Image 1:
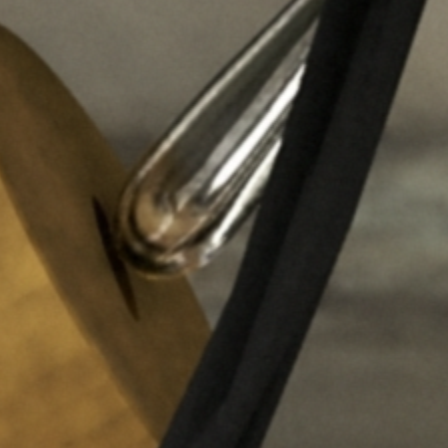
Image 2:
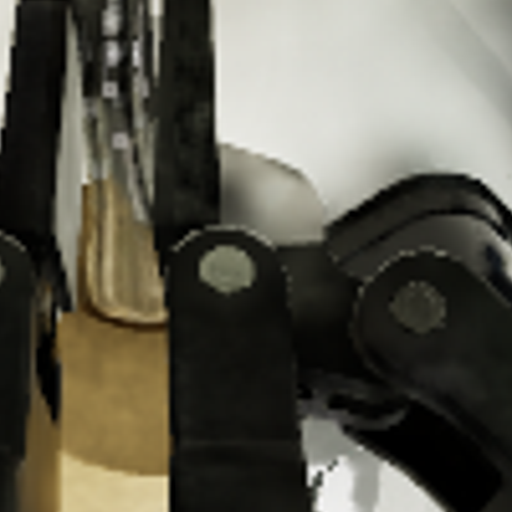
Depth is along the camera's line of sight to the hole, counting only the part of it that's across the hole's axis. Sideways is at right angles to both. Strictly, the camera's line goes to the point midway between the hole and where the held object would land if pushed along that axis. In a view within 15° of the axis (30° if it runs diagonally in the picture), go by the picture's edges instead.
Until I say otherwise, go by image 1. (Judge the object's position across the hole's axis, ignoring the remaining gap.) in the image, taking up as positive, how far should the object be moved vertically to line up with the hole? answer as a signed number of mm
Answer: +1 mm
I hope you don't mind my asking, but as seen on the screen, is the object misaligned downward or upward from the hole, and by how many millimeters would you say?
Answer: Downward, 1 mm
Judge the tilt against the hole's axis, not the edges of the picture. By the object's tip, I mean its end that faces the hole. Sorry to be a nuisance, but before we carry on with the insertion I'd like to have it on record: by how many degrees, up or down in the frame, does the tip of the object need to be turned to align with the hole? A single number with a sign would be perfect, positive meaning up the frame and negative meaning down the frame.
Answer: +20.3°
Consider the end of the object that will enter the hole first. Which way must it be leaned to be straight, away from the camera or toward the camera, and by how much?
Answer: Away from the camera, 5.9°
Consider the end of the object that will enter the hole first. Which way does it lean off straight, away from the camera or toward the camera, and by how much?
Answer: Toward the camera, 5.9°
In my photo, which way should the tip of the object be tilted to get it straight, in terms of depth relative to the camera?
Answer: Away from the camera
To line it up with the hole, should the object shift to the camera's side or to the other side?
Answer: the other side
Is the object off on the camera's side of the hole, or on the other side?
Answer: the camera's side
